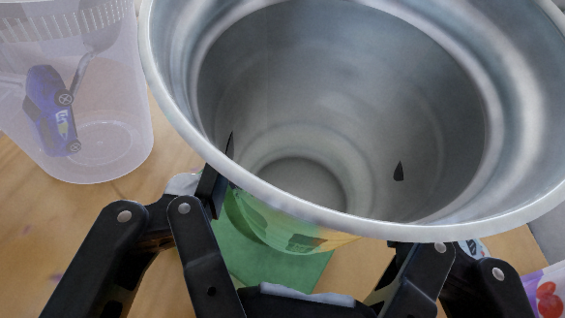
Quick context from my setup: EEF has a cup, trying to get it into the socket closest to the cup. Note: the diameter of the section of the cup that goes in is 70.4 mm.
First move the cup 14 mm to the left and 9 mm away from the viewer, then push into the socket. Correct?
Not yet. Tilt the cup's tail end 14° away from the viewer, pivoting on its bottom. Then make that move, and slide it straight in.
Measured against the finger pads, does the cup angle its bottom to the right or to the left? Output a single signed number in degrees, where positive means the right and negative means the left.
0
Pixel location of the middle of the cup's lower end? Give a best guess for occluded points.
[296, 201]
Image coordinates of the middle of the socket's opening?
[276, 196]
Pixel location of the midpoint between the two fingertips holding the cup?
[312, 140]
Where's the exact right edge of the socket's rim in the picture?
[326, 216]
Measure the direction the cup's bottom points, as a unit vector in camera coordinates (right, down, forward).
[-0.08, 0.42, 0.90]
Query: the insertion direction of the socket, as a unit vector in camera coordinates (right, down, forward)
[-0.19, 0.60, 0.78]
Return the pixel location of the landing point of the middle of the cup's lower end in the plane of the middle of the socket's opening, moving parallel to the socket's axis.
[290, 213]
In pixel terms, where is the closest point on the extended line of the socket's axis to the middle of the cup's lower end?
[281, 183]
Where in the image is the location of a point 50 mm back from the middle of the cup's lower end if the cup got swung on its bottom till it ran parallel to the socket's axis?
[320, 148]
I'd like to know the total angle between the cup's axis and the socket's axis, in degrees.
14°
